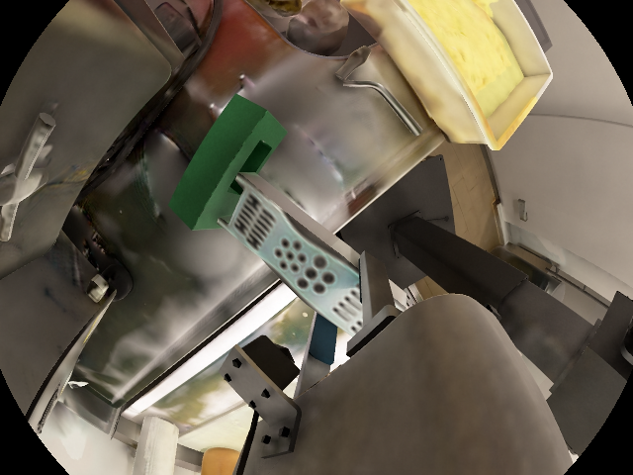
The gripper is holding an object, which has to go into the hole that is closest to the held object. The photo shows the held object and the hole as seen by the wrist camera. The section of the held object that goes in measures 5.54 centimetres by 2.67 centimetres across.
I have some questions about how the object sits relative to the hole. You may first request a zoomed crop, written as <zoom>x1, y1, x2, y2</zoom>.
<zoom>130, 90, 370, 330</zoom>
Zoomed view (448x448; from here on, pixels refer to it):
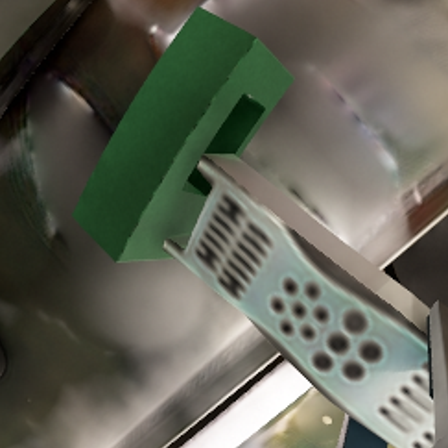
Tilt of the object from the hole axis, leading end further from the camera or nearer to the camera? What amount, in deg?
0°
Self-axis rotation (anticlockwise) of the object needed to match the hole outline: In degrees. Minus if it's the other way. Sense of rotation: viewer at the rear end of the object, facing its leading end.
-15
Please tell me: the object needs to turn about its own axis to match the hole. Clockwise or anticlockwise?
Clockwise
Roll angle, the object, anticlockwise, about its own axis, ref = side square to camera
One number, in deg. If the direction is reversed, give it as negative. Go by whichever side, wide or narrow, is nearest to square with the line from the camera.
30
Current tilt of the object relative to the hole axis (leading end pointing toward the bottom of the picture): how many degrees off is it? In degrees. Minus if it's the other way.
-1
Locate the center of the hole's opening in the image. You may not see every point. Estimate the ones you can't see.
x=224, y=147
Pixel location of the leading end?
x=195, y=201
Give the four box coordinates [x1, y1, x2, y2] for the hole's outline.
[179, 91, 267, 196]
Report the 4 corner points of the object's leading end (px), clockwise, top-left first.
x=201, y=153, x=234, y=152, x=191, y=240, x=159, y=250
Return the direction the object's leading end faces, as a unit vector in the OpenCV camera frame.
[-0.77, -0.62, 0.13]
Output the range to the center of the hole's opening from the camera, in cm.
22.2 cm
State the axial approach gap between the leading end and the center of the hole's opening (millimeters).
5 mm
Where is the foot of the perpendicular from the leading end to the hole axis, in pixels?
x=231, y=152
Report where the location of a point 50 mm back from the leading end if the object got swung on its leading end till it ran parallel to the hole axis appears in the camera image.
x=270, y=262
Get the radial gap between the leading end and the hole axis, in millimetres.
30 mm
